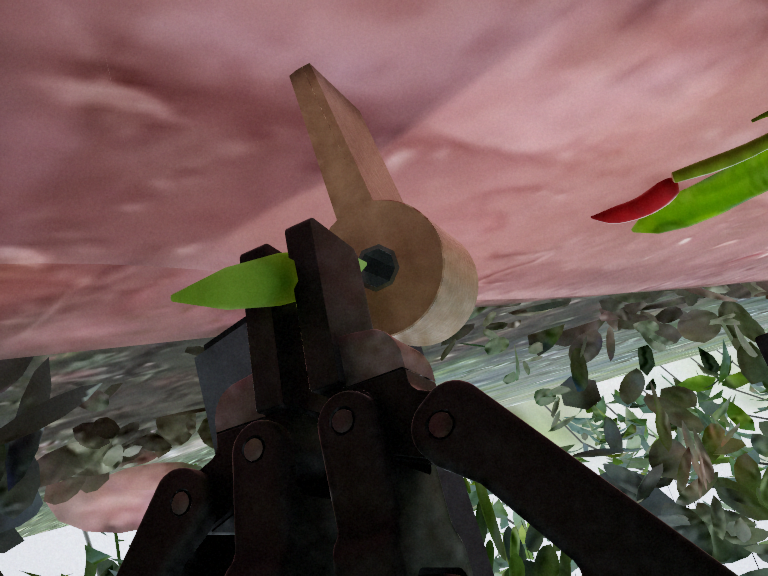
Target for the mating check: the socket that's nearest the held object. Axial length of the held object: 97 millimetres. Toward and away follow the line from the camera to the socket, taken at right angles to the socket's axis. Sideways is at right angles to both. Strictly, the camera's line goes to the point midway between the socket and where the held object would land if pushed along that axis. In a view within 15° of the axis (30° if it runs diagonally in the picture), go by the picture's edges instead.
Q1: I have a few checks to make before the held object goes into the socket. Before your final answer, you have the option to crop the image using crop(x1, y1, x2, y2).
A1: crop(300, 220, 400, 320)
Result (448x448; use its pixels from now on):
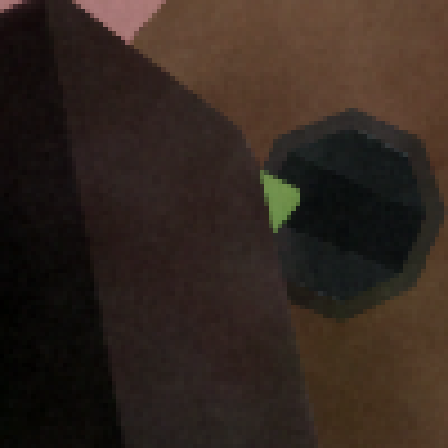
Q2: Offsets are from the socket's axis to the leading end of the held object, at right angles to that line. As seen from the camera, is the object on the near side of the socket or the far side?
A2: far
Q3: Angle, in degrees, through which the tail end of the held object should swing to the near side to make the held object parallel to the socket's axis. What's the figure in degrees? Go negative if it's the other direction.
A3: -10.5
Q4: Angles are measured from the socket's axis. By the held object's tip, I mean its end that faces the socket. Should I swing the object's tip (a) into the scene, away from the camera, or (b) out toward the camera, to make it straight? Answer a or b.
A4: b
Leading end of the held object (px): [294, 196]
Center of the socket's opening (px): [341, 214]
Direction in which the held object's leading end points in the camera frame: [0.29, -0.10, 0.95]
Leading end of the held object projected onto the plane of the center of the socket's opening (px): [319, 207]
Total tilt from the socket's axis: 14.7°
